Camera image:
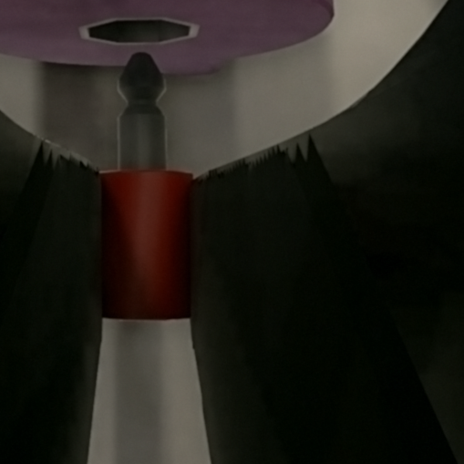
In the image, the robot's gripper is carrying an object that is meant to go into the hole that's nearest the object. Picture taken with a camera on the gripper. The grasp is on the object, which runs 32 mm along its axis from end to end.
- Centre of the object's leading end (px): (141, 53)
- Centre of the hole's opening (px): (138, 32)
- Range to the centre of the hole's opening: 9.8 cm
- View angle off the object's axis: 77.3°
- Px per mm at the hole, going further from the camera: 1.8
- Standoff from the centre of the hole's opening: 2 mm
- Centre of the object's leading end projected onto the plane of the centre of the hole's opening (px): (140, 39)
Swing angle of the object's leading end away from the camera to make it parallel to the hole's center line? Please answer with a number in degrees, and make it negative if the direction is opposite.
-1.3
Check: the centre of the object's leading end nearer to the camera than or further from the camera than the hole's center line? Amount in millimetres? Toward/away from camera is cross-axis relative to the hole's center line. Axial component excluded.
4 mm further
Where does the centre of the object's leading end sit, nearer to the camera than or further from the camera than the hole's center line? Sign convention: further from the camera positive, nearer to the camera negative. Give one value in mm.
4
